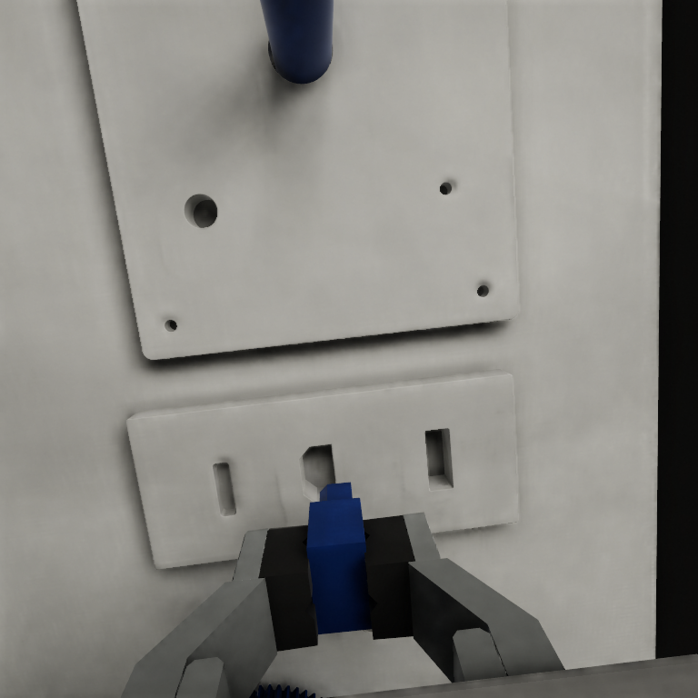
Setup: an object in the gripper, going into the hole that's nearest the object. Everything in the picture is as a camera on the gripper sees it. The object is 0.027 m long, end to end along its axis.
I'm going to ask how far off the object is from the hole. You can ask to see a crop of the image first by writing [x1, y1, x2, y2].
[200, 400, 460, 660]
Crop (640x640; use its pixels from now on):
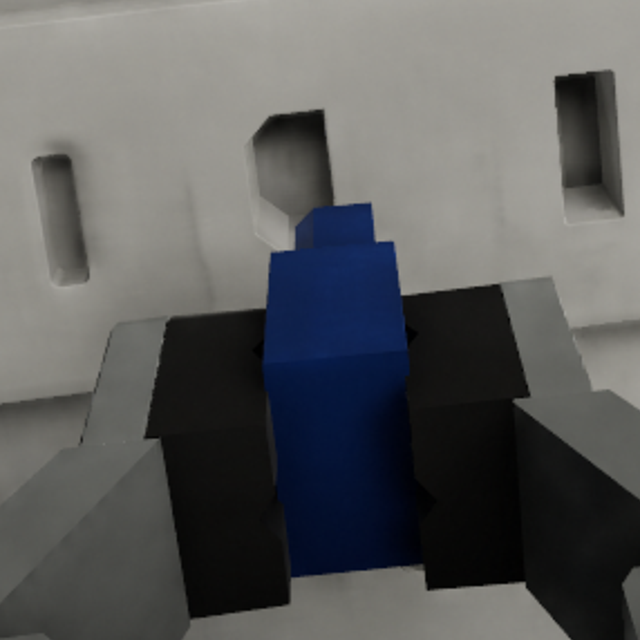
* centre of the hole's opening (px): (290, 186)
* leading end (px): (339, 276)
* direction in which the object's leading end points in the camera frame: [-0.05, -0.24, 0.97]
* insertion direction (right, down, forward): [-0.06, -0.16, 0.99]
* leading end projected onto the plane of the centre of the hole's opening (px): (334, 191)
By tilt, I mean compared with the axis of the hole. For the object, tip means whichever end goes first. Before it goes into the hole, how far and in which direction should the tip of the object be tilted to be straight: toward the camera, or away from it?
4° away from the camera
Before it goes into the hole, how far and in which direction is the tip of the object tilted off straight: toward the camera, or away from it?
4° toward the camera
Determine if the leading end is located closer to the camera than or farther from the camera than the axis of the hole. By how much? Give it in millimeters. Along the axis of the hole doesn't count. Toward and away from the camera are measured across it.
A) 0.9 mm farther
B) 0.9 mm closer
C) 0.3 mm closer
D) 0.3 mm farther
A
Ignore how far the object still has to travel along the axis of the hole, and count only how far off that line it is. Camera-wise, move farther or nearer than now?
Nearer
